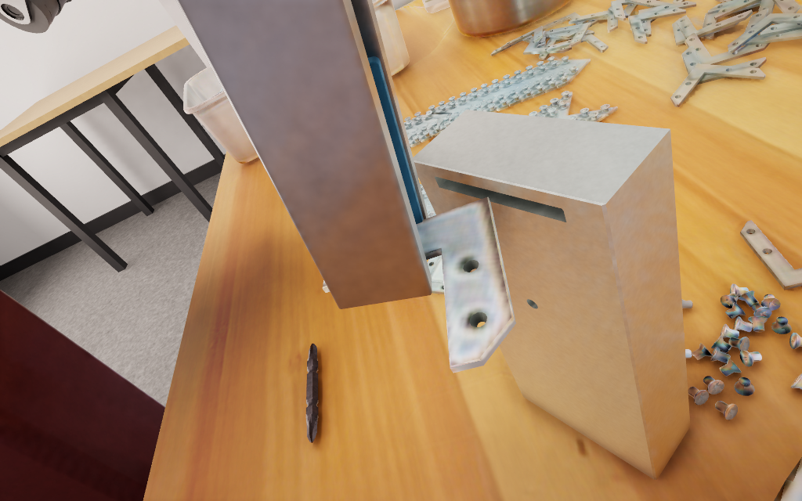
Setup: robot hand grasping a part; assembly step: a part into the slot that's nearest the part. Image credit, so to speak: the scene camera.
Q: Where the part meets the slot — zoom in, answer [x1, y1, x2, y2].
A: [300, 70, 650, 420]
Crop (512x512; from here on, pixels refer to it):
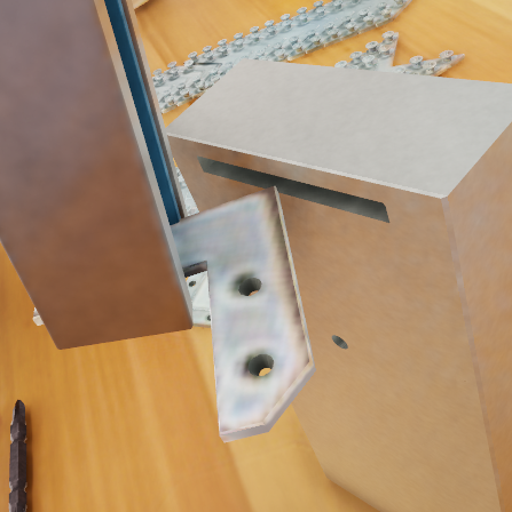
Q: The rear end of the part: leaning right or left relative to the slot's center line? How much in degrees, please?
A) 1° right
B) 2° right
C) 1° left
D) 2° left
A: B
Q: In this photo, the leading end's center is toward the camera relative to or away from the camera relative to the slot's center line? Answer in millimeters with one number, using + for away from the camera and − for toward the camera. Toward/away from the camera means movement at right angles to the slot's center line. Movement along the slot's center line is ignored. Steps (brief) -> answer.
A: Leading end at (276, 188), slot at (281, 185)
Gap along the axis ≈ 1.1 mm
Pushed straight in, it lands at (280, 185)
Its miss has a component of 0.3 px away from the camera
Scale that way ≈ 3.09 px/mm
Offset = 0.3 / 3.09 = 0.1 mm
=> 0.1
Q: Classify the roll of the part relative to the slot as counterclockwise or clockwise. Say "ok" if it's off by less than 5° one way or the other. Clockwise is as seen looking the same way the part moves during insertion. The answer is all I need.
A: ok
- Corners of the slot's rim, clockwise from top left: (196, 155), (384, 203), (390, 223), (203, 171)
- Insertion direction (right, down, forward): [0.68, -0.66, 0.32]
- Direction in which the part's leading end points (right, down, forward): [0.65, -0.69, 0.31]
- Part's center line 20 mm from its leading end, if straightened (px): (198, 268)
